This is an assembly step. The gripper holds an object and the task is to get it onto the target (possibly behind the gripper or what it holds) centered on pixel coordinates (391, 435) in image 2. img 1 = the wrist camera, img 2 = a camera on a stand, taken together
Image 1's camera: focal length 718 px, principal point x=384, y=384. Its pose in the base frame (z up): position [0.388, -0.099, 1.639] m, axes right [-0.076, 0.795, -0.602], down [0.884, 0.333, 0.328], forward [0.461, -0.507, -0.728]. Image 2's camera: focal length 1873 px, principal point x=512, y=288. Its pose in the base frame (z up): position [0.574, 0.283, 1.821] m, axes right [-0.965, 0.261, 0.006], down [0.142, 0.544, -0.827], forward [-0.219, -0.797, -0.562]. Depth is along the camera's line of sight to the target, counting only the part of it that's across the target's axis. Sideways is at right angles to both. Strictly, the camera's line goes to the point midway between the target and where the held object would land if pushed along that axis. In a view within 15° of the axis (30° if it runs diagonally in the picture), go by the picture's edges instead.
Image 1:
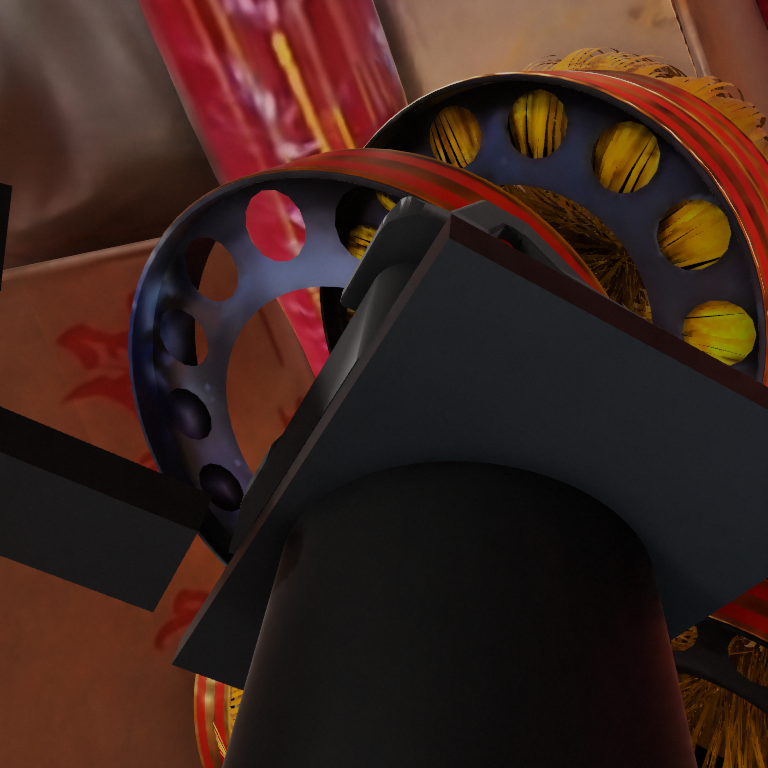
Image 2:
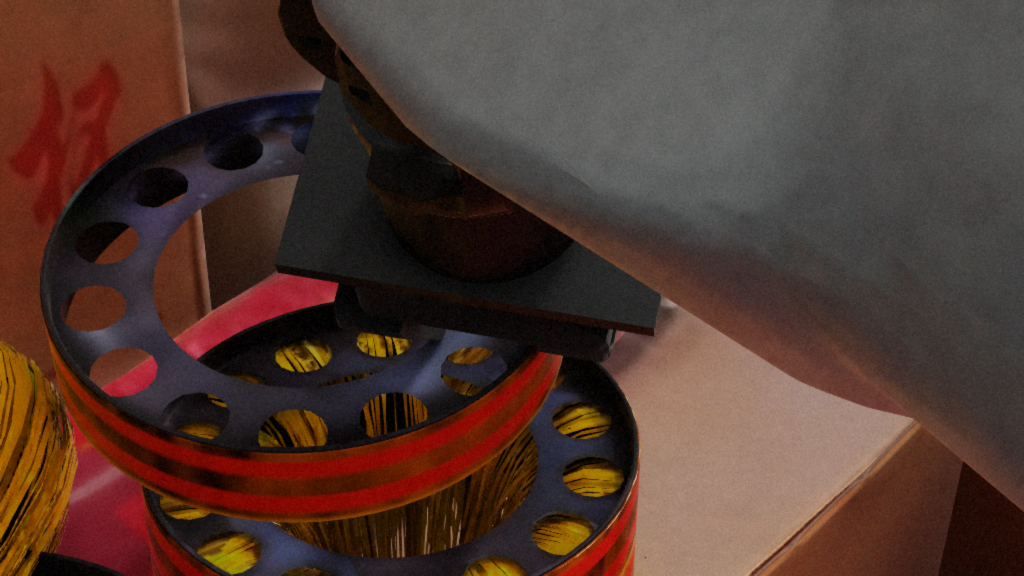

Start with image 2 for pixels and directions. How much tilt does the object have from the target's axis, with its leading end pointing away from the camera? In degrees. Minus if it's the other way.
10

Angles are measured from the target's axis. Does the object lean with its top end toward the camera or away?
toward

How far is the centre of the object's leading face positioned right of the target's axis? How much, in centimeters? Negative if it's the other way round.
-2.39

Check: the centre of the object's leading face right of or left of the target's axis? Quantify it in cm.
Left, 2.39 cm

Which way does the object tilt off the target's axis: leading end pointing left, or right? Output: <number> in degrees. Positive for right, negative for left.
1

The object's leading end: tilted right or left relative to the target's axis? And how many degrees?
Right, 1°

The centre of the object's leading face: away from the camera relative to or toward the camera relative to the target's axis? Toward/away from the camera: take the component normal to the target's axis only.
Away

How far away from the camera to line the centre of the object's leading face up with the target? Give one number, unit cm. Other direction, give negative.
-1.53
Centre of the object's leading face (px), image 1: x=386, y=406
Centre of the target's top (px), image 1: x=499, y=335
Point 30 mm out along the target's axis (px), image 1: x=452, y=362
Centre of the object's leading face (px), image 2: x=312, y=323
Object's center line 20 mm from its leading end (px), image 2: x=308, y=279
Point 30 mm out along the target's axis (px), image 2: x=388, y=363
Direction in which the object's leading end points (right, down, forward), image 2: [-0.01, 0.72, 0.70]
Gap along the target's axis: 3.65 cm
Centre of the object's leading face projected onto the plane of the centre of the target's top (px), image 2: x=318, y=411
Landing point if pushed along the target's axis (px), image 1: x=445, y=372

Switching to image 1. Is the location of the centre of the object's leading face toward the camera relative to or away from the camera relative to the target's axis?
Away

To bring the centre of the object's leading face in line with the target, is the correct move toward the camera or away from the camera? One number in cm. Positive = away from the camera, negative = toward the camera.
-2.83
